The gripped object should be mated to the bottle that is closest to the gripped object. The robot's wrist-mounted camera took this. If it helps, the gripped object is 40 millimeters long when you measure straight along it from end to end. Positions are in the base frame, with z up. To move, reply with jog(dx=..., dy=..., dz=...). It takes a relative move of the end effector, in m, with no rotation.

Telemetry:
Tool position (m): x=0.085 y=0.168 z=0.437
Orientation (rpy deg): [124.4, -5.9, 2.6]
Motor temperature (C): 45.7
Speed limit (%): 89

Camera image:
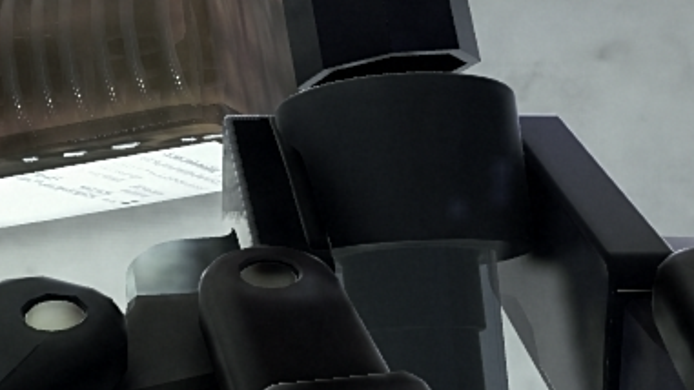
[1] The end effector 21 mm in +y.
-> jog(dx=0.000, dy=0.021, dz=0.000)
